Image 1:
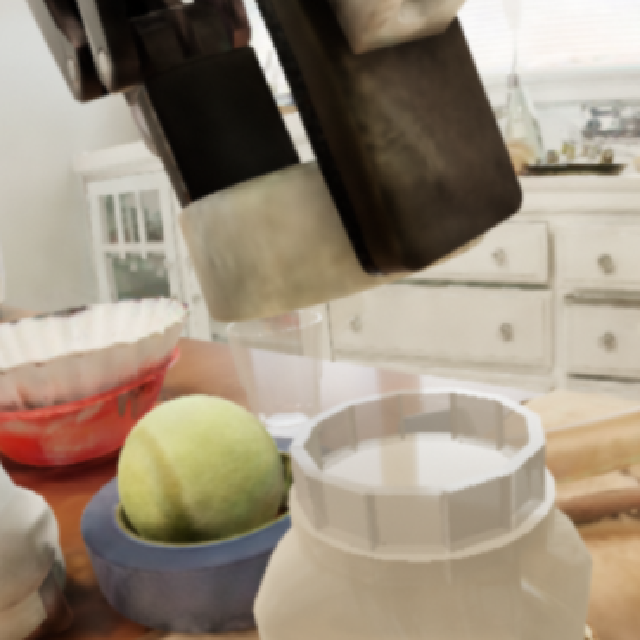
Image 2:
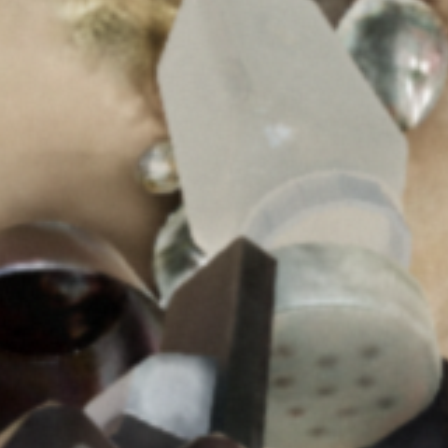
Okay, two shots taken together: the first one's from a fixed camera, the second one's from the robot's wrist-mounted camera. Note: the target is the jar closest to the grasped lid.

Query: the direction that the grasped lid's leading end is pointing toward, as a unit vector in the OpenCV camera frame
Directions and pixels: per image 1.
[0.28, 0.94, 0.20]
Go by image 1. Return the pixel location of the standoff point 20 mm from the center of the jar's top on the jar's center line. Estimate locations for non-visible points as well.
[406, 289]
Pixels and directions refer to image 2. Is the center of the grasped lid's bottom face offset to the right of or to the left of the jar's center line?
Left
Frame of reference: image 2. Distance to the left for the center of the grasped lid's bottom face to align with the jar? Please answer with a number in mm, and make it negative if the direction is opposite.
-7.0
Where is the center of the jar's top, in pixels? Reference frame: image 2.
[332, 267]
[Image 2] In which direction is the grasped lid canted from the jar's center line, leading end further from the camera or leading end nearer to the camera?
Further
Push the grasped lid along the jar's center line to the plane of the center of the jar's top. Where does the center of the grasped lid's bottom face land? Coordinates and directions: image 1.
[361, 413]
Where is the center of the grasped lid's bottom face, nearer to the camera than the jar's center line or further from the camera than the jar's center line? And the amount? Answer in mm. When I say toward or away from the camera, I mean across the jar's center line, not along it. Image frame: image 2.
9.3 mm nearer
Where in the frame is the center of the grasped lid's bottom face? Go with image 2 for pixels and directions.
[316, 323]
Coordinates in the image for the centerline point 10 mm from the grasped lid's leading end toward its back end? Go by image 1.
[327, 209]
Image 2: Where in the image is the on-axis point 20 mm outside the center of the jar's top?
[362, 336]
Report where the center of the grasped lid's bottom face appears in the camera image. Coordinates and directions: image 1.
[348, 276]
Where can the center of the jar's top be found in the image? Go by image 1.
[417, 432]
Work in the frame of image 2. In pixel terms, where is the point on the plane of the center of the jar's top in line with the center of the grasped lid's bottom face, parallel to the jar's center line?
[288, 250]
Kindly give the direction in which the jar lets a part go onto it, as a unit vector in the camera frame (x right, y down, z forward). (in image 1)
[0.07, 0.97, 0.24]
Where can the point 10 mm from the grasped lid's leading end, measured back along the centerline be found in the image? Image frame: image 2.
[319, 364]
